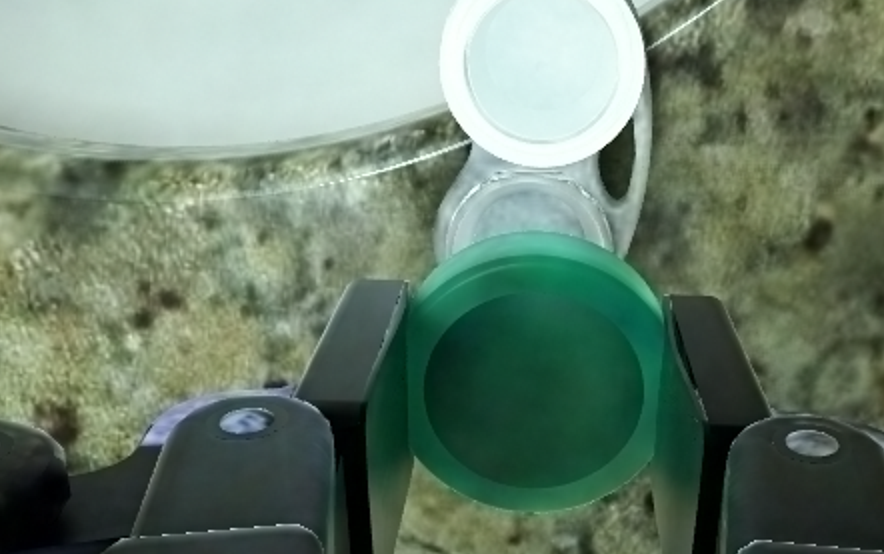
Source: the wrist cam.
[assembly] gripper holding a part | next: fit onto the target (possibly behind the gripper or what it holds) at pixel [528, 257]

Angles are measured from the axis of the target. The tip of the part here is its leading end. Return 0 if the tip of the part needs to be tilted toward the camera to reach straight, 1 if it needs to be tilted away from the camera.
1

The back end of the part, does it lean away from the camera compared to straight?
Yes

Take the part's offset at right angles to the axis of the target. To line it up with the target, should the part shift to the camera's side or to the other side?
the other side

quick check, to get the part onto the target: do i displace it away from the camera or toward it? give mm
away from the camera, 6.0 mm

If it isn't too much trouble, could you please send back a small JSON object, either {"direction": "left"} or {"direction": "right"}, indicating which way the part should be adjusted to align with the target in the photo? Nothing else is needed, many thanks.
{"direction": "left"}

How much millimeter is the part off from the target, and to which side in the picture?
2.1 mm to the right
